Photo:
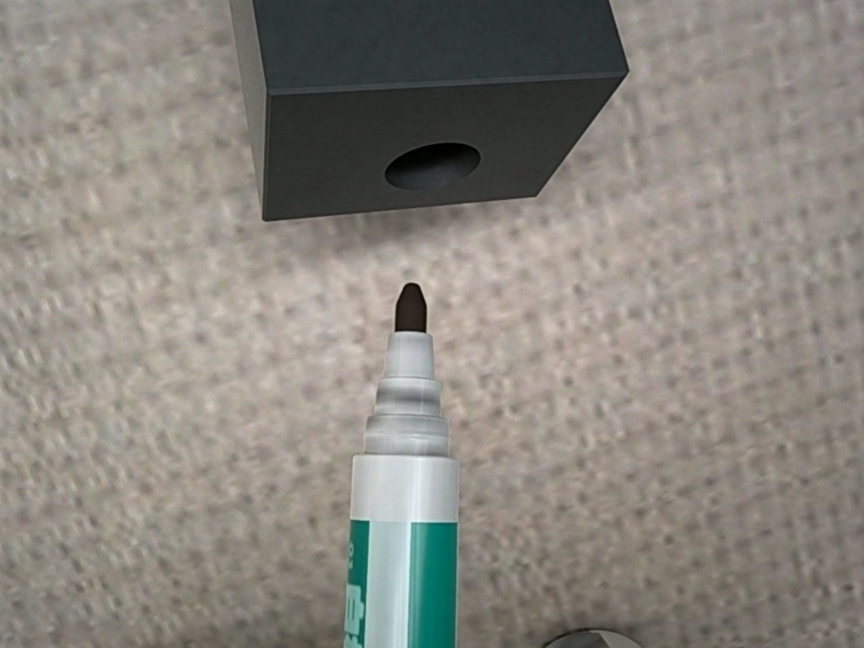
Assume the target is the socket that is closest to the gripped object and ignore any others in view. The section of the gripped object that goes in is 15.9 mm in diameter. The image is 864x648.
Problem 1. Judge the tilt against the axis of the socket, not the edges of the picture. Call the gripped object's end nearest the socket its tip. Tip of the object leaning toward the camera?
Yes
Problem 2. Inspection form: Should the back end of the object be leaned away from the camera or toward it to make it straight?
The back end should be leaned 2.3° toward the camera.
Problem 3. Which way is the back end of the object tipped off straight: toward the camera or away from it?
The back end is tipped away from the camera.
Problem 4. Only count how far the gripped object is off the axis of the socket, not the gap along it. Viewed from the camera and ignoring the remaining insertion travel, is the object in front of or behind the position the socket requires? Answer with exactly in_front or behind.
in_front
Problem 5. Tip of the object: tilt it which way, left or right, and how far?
12.7° to the left
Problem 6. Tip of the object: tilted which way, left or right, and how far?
12.7° to the right
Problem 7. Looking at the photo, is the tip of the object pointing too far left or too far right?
It's pointing too far right.
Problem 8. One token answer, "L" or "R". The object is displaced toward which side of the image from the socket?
L
